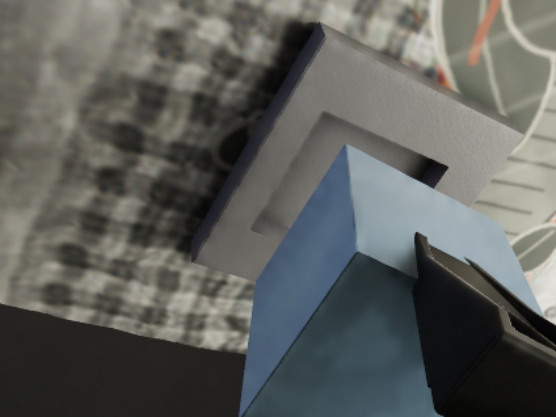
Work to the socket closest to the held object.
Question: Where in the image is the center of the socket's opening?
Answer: (350, 198)
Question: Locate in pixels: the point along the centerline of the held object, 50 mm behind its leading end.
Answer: (393, 358)
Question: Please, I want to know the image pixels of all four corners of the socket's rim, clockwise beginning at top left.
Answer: (322, 110), (449, 166), (373, 272), (249, 230)
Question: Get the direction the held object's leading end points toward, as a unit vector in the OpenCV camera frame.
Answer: [-0.08, -0.42, 0.91]
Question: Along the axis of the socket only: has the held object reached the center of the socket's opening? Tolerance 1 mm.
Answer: no
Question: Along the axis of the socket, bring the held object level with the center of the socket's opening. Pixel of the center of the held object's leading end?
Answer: (347, 168)
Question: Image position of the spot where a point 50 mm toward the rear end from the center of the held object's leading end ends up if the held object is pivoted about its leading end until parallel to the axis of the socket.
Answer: (419, 368)
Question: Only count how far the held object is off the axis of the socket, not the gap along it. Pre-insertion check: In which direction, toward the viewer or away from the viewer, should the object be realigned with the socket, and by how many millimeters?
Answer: Away from the viewer, 14.4 mm
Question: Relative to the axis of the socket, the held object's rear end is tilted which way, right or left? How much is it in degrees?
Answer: left, 6°
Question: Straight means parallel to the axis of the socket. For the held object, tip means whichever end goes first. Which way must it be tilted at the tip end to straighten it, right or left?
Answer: left
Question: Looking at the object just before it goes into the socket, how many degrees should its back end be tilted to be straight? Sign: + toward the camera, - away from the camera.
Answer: -7°
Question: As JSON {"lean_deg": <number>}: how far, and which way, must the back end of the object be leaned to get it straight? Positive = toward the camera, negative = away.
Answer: {"lean_deg": -7}
